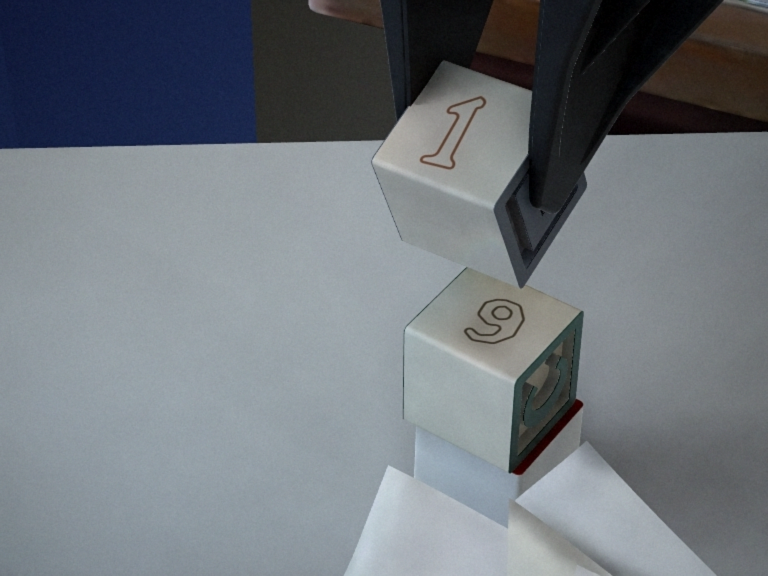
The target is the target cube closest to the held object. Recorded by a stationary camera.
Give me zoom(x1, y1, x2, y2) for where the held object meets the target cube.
zoom(290, 0, 750, 460)
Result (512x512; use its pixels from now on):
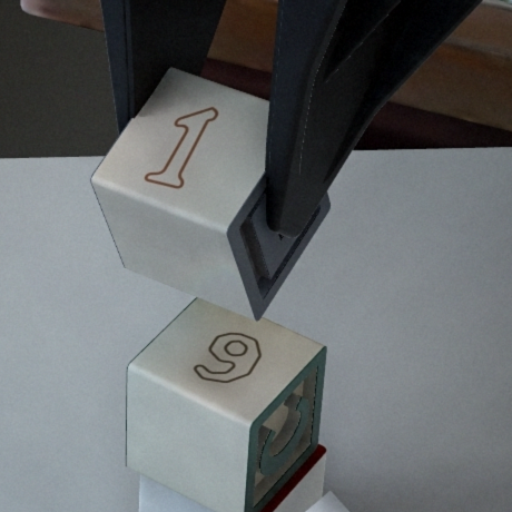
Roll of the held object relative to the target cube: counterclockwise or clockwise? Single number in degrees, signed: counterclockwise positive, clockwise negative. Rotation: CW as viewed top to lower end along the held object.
1
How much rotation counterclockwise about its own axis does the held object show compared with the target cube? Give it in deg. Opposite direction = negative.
1
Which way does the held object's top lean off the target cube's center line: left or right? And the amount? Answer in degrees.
left, 12 degrees
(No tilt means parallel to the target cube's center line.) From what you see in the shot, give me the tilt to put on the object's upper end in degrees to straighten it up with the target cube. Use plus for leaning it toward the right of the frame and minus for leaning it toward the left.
12°
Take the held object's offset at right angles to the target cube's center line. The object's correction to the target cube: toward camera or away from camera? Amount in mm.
Toward camera, 1 mm.
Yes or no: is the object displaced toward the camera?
No
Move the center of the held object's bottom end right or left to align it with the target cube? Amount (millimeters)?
right, 1 mm
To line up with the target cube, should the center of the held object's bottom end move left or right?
right
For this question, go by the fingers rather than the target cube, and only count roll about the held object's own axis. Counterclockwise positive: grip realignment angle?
-2°
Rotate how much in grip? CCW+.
-2°
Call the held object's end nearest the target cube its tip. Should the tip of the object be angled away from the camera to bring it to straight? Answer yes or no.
no
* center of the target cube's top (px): [227, 354]
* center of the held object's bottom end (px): [228, 239]
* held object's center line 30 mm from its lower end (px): [200, 148]
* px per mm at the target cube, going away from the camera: 3.3
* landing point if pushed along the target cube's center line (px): [221, 350]
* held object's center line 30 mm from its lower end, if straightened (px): [235, 116]
